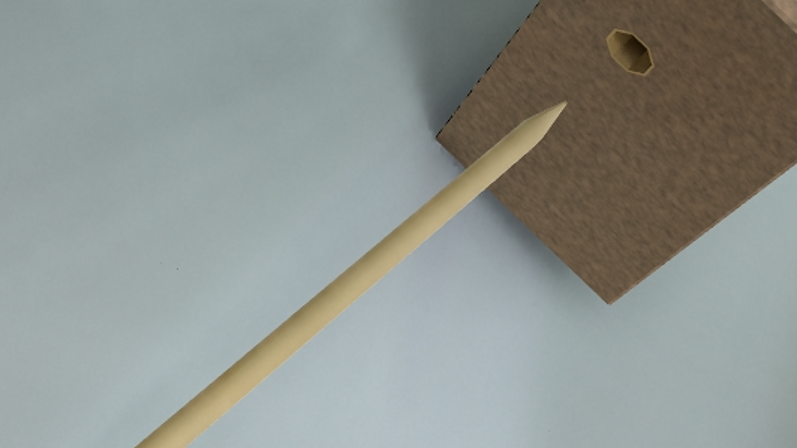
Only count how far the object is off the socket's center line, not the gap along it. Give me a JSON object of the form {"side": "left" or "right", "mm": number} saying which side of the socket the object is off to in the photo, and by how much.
{"side": "left", "mm": 1.8}
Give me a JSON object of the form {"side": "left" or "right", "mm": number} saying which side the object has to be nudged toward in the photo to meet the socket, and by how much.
{"side": "right", "mm": 1.8}
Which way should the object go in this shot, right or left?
It should go right.
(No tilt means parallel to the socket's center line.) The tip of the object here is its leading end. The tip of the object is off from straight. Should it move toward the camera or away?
toward
